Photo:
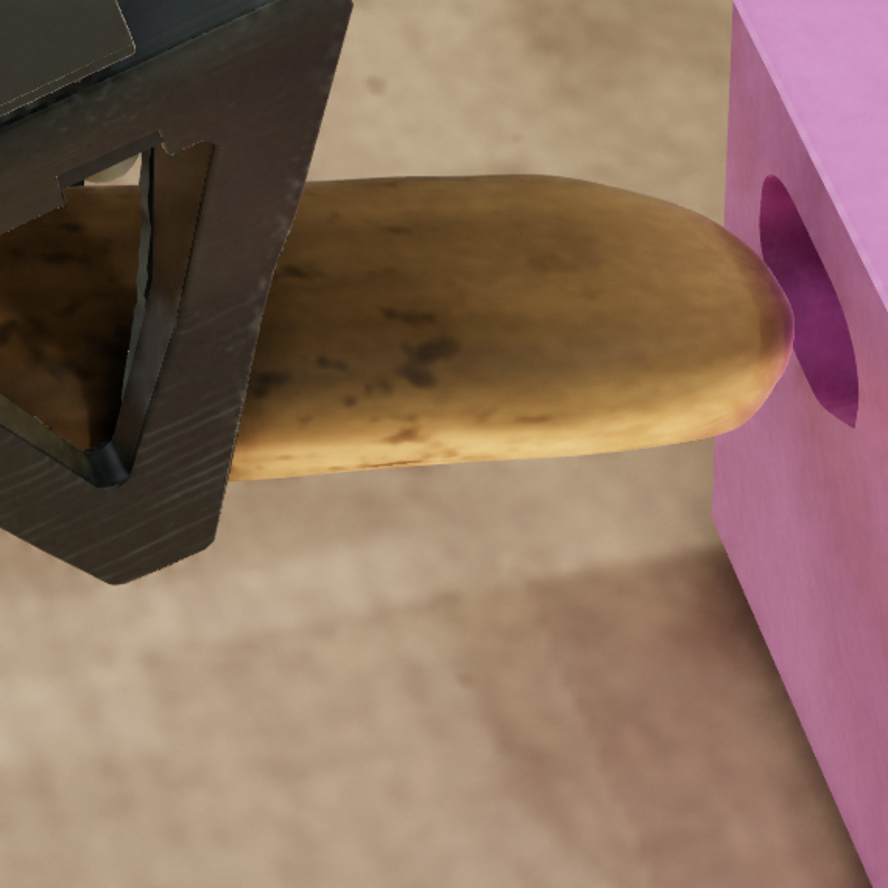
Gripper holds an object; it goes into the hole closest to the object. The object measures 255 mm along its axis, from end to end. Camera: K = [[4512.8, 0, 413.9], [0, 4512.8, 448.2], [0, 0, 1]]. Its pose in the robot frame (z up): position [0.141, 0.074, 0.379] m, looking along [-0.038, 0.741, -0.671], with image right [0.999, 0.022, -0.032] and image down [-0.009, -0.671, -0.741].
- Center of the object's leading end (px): x=780, y=313
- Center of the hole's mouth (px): x=807, y=307
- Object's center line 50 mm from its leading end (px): x=347, y=338
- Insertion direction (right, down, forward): [0.97, -0.19, 0.17]
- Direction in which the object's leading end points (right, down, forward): [0.91, -0.06, 0.40]
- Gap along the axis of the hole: 3.0 mm
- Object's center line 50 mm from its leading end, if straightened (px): x=323, y=404
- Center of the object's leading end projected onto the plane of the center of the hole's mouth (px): x=807, y=307

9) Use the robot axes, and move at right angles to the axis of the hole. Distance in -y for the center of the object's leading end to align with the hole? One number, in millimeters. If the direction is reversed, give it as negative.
0.0

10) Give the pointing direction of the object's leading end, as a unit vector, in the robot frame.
[0.90, 0.36, -0.25]

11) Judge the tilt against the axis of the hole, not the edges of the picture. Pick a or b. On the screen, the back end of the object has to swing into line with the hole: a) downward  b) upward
a

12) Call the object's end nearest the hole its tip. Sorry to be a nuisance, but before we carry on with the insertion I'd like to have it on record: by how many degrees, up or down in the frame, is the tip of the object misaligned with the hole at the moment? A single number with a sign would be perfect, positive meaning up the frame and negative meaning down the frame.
-7°

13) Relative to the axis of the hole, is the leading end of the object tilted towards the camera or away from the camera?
Away

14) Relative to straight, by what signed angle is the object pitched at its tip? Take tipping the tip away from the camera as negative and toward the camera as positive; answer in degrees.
-14°

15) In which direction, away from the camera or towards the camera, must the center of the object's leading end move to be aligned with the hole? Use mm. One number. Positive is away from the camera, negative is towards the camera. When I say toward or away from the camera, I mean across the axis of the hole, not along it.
0.0

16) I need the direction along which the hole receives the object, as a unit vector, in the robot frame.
[0.96, 0.28, 0.00]

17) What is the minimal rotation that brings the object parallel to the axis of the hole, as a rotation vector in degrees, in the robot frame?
[4, -14, -6]
